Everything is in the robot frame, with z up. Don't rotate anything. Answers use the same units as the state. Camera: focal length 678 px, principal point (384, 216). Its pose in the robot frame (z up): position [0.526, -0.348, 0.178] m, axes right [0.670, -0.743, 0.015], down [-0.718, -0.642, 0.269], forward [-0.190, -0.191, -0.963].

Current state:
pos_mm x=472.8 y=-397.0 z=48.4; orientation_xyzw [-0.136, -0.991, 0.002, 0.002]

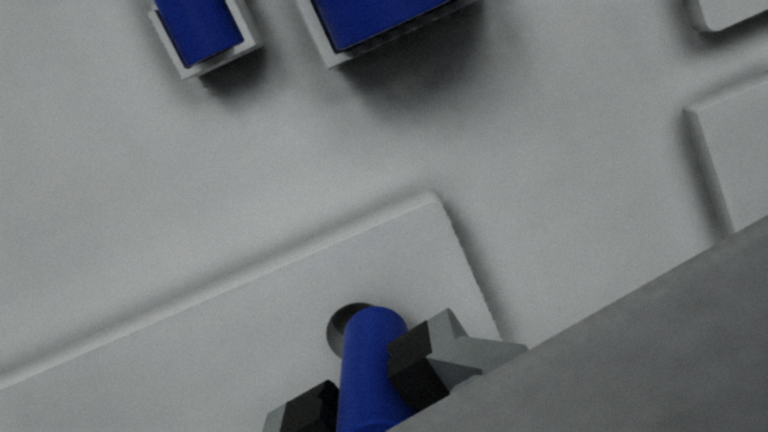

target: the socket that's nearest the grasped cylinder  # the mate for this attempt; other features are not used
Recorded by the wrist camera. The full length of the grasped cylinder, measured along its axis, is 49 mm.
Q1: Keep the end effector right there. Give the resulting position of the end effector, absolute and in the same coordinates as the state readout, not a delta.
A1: x=472.8 y=-397.0 z=48.4

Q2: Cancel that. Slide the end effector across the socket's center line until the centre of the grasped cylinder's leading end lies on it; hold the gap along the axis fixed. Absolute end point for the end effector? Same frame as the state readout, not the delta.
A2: x=468.1 y=-395.7 z=48.4

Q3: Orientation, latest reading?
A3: [-0.136, -0.991, 0.002, 0.002]
